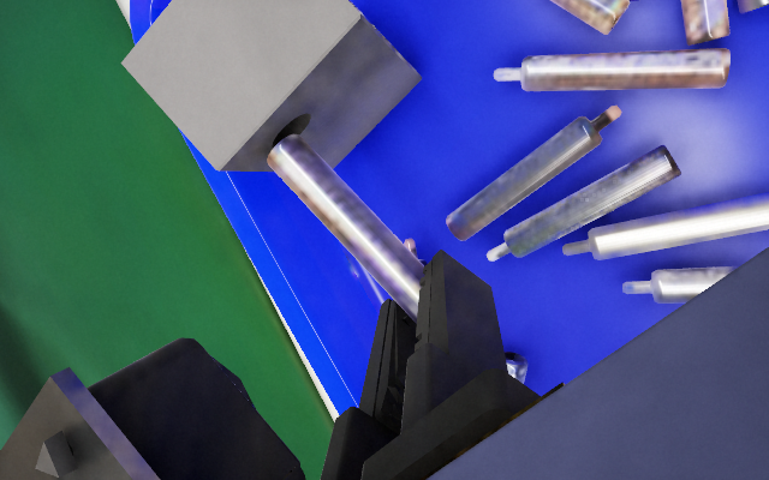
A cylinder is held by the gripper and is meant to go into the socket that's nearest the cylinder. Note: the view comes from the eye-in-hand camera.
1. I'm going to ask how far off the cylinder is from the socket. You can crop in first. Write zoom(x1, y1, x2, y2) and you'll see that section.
zoom(180, 50, 380, 250)
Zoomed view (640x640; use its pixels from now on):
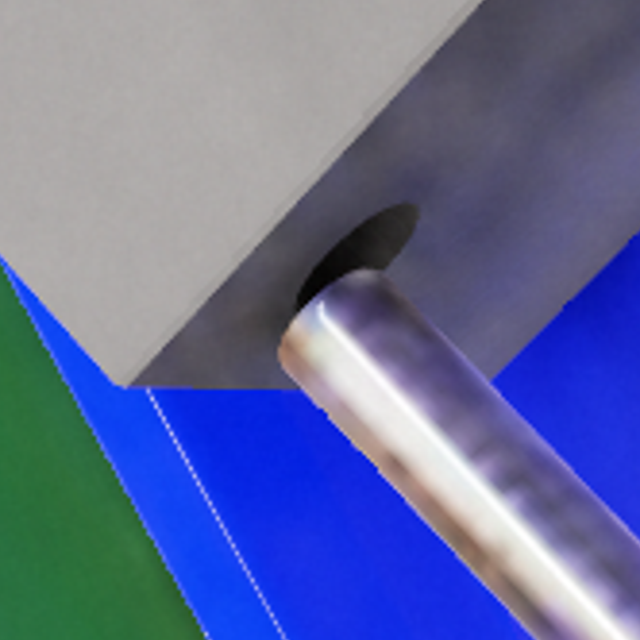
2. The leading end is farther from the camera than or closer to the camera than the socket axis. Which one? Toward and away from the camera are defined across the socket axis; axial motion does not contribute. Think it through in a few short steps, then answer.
Leading end at (328, 315), socket at (357, 260)
Gap along the axis ≈ 2.7 mm
Pushed straight in, it lands at (305, 289)
Its miss has a component of 13.5 px closer to the camera
Scale that way ≈ 4.15 px/mm
Offset = 13.5 / 4.15 = 3.3 mm
Answer: Closer
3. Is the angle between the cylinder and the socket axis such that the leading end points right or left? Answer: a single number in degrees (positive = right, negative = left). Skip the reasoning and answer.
-1
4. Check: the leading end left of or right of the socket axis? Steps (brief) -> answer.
Leading end at (328, 315), socket at (357, 260)
Gap along the axis ≈ 2.7 mm
Pushed straight in, it lands at (305, 289)
Its miss has a component of 57.9 px left
Scale that way ≈ 12.82 px/mm
Offset = 57.9 / 12.82 = 4.5 mm
Answer: Left
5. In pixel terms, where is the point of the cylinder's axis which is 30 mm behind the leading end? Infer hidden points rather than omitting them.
(593, 596)
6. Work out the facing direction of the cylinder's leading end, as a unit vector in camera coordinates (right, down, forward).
[-0.68, -0.72, 0.11]
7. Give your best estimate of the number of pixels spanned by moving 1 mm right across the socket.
12.7
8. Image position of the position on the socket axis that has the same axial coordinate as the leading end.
(380, 285)
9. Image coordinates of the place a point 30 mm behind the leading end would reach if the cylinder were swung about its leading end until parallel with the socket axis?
(588, 603)
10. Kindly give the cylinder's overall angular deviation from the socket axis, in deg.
3°
